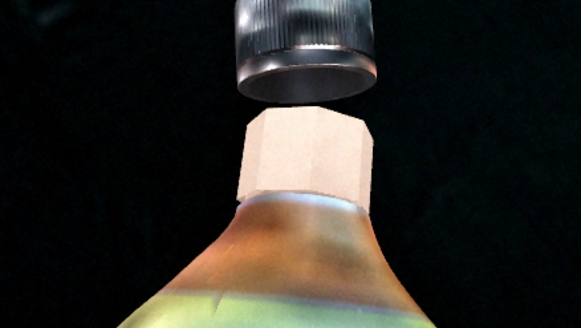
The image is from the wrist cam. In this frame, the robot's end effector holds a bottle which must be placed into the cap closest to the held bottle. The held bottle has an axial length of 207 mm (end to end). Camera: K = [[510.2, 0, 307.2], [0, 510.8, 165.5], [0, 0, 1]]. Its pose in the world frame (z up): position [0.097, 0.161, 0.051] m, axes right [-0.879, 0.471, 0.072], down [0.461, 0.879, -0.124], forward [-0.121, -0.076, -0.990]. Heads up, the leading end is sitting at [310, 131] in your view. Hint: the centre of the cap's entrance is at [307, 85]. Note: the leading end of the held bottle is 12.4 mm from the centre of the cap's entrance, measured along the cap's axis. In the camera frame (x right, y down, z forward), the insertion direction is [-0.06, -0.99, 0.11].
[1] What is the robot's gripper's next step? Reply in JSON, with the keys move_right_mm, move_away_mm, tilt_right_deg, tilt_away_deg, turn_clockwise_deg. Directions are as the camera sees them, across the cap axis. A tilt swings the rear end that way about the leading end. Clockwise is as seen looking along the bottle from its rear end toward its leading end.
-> {"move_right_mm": -0.1, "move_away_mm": 10.9, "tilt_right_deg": 9, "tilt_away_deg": 12, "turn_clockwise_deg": 0}
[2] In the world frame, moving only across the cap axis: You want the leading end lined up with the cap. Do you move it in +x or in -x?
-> -x
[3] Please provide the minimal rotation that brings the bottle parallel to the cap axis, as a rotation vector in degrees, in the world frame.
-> [-10, 5, 10]
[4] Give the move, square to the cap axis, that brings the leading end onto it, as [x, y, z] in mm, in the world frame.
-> [-0.8, 0.3, -10.8]
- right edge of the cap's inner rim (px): [367, 82]
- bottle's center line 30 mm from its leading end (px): [295, 285]
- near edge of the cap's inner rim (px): [306, 67]
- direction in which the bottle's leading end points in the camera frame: [0.10, -0.95, 0.30]
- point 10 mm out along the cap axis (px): [310, 130]
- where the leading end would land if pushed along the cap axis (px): [307, 71]
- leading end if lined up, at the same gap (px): [310, 140]
